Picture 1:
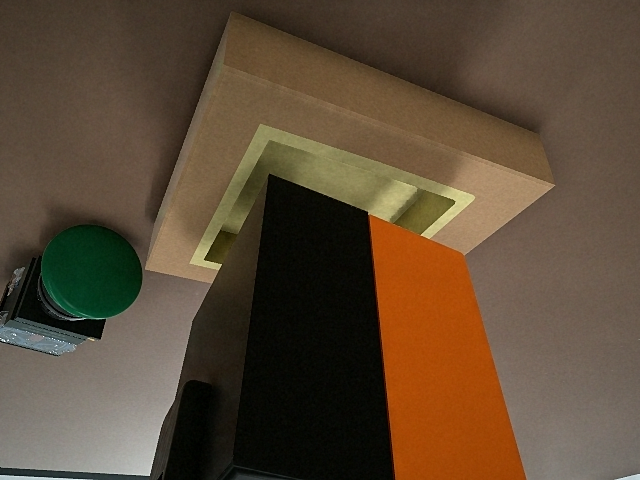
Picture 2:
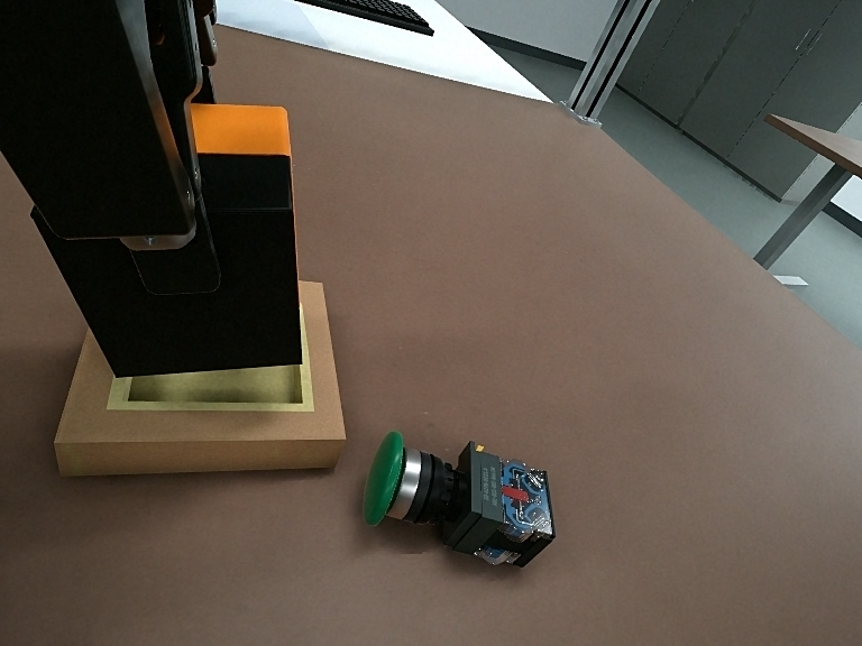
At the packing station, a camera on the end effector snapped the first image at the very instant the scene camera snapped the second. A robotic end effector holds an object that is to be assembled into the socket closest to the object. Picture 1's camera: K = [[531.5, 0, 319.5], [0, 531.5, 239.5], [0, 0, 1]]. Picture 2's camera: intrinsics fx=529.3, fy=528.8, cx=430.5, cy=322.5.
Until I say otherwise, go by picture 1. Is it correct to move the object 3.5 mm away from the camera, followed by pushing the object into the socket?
Not yet. Swing the object's rear end 13° away from the camera, pivoting on its leading end. Then make that move, and slide it straight in.
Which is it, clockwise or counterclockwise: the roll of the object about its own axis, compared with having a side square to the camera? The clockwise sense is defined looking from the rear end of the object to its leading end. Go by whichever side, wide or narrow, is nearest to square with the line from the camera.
clockwise
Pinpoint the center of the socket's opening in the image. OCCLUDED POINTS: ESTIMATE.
(320, 232)
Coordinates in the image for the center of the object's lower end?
(319, 285)
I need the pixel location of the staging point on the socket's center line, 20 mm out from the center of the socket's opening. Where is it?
(321, 282)
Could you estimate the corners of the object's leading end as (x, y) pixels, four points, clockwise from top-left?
(269, 171), (464, 247), (354, 365), (192, 318)
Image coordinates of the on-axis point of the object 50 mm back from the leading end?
(318, 432)
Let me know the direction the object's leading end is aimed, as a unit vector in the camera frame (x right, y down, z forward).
[0.00, -0.68, 0.73]
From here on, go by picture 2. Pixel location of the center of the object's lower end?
(217, 312)
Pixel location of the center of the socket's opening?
(220, 346)
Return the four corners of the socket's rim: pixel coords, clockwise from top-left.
(143, 293), (294, 306), (303, 403), (121, 401)
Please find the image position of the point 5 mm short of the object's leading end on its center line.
(215, 304)
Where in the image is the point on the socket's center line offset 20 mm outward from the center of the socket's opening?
(224, 315)
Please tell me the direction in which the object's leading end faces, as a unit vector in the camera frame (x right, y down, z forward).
[-0.15, 0.65, 0.75]
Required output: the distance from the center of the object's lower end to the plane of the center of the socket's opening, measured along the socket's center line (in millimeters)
23.2 mm
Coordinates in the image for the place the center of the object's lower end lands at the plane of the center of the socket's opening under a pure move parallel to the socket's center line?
(213, 349)
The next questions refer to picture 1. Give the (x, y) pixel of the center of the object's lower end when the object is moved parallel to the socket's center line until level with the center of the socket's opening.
(319, 227)
